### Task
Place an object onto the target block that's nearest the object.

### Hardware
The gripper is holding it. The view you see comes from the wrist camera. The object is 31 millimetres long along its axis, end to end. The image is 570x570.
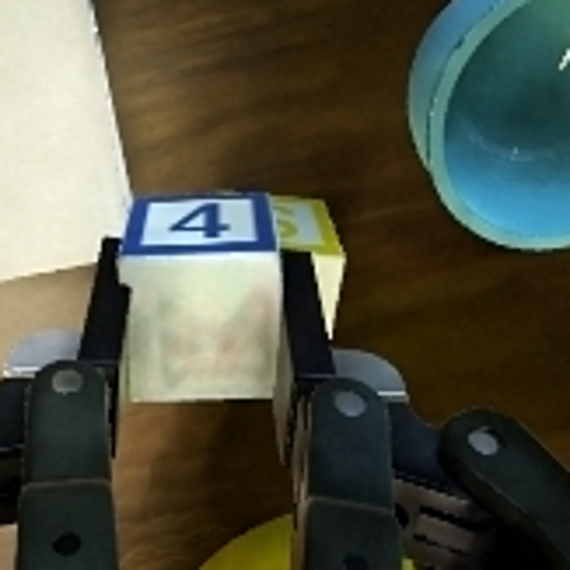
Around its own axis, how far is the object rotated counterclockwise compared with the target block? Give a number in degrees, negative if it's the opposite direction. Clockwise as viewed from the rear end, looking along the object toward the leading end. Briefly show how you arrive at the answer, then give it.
Across its leading end, its midline runs from (137, 261) to (272, 254)
Matched to the target block, that would run from (137, 250) to (272, 264)
So it's rolled about 10° counterclockwise
Final answer: 10
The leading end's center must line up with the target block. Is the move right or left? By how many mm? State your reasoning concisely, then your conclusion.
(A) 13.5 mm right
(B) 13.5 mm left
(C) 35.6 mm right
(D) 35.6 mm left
Leading end at (204, 257), target block at (272, 309)
Gap along the axis ≈ 2.3 mm
Pushed straight on, it lands at (204, 252)
Its miss has a component of 60.2 px left
Scale that way ≈ 4.45 px/mm
Offset = 60.2 / 4.45 = 13.5 mm
Final answer: A
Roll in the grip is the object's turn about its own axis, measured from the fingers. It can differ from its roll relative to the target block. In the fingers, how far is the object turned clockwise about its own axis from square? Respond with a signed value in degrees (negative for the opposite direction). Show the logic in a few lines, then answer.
Across its leading end, its midline runs from (137, 261) to (272, 254)
Square in the fingers, that would run from (137, 252) to (272, 262)
So it's rolled about 8° counterclockwise
Final answer: -8
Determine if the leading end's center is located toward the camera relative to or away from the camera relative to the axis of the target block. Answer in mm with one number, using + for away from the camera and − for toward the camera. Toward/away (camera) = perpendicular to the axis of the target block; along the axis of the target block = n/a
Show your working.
Leading end at (204, 257), target block at (272, 309)
Gap along the axis ≈ 2.3 mm
Pushed straight on, it lands at (204, 252)
Its miss has a component of 63.8 px toward the camera
Scale that way ≈ 3.94 px/mm
Offset = 63.8 / 3.94 = 16.2 mm
Final answer: -16.2
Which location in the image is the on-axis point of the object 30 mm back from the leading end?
(204, 327)
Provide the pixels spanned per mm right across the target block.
4.4
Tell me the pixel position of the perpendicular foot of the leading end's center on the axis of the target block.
(273, 314)
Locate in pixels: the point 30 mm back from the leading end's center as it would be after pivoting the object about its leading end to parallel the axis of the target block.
(209, 338)
